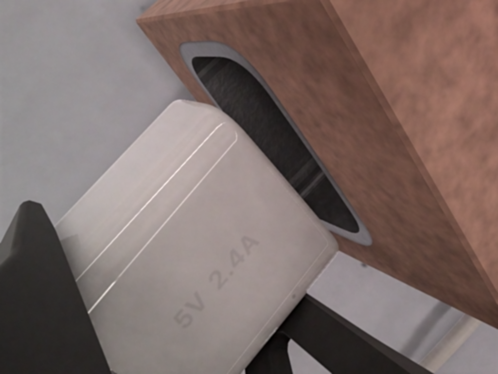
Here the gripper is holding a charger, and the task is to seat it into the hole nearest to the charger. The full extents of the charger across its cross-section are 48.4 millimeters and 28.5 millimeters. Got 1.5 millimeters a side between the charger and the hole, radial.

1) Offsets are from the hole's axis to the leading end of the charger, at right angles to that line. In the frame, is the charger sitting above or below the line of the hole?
Below

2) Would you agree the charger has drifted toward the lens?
No

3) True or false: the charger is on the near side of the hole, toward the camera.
False

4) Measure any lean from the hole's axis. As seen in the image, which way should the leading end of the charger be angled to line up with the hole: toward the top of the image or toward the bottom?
bottom

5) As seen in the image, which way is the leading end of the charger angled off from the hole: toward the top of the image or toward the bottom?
top
